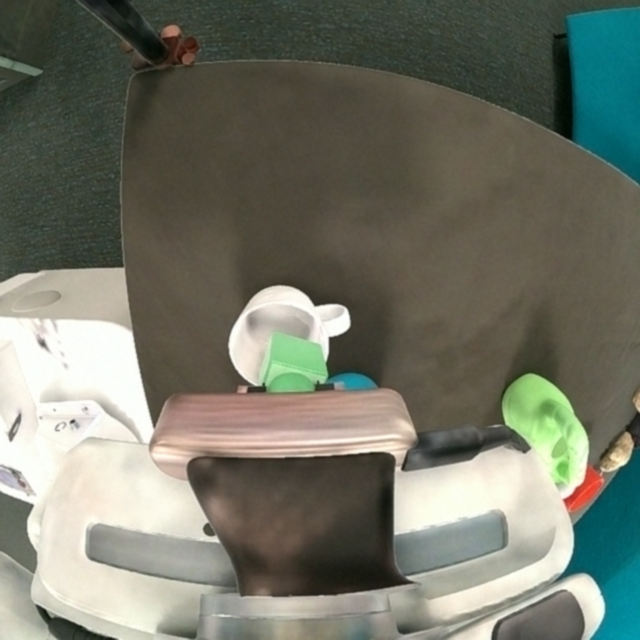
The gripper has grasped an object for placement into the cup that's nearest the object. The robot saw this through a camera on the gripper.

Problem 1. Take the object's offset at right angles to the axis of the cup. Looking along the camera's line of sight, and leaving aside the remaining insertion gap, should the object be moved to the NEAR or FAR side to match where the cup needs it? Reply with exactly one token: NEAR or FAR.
NEAR

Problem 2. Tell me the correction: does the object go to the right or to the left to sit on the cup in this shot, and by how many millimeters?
To the left, 7 millimeters

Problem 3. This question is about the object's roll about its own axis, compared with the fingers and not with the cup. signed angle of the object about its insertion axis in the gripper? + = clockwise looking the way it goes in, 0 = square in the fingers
+20°

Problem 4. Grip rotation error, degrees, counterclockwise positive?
-20°

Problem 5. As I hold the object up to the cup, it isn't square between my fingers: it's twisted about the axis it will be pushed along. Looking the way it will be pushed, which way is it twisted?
Clockwise
